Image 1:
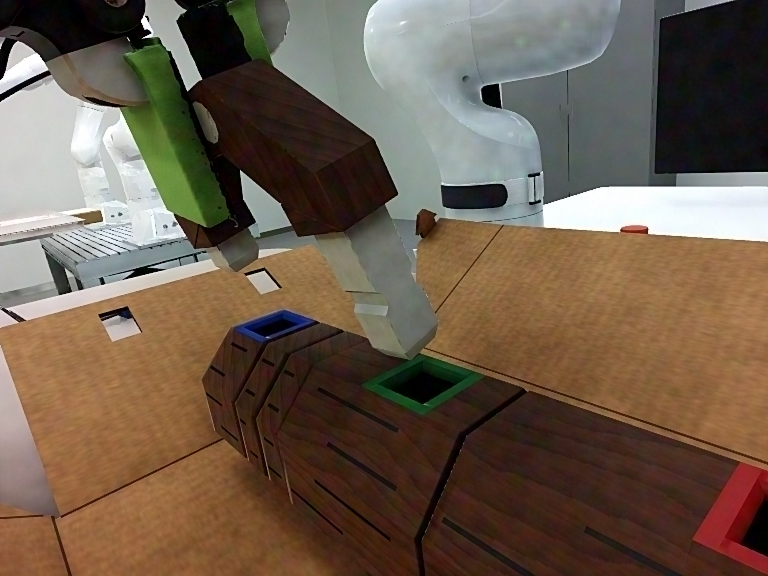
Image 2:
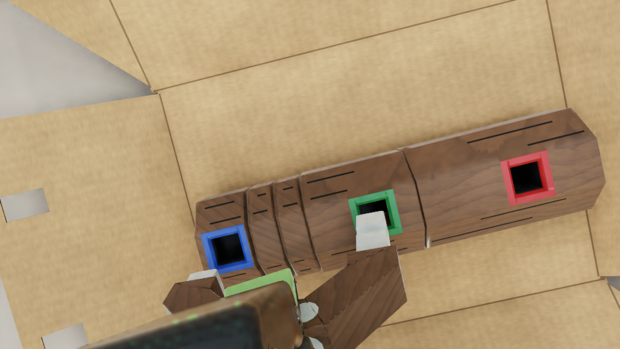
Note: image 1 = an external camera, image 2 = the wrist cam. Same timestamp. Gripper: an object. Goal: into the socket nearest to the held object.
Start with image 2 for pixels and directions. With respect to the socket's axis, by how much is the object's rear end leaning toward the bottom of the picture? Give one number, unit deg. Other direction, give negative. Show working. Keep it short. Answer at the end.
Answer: Leading end at (372, 221)
50 mm back along its center line: (377, 294)
If it were straight, that would be at (388, 252)
The difference has a component of 45.0 px toward the bottom of the picture
At about 2.95 px/mm, that's 45.0 / 2.95 = 15.3 mm
Its rear end leans asin(15.3 / 50) = 18° that way, so its leading end points toward the top of the picture
Final answer: 18

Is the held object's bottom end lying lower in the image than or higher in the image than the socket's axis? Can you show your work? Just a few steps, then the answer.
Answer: Leading end at (372, 221), socket at (375, 216)
Gap along the axis ≈ 8.1 mm
Pushed straight in, it lands at (370, 217)
Its miss has a component of 1.6 px toward the bottom of the picture
Scale that way ≈ 2.15 px/mm
Offset = 1.6 / 2.15 = 0.7 mm
Final answer: lower
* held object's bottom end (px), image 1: (411, 346)
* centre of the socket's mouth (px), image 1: (422, 380)
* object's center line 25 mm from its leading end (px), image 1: (365, 253)
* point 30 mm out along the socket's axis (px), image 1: (408, 256)
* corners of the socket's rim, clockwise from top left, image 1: (380, 383), (422, 361), (465, 377), (422, 402)
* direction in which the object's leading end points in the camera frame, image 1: [0.41, 0.84, 0.35]
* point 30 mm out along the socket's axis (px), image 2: (384, 230)
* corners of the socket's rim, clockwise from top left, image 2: (356, 204), (386, 197), (393, 227), (363, 234)
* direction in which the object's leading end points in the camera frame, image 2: [0.10, -0.39, 0.91]
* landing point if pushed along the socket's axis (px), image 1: (414, 377)

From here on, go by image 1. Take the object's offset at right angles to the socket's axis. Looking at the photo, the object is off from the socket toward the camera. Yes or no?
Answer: No

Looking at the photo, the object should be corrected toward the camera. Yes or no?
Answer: Yes
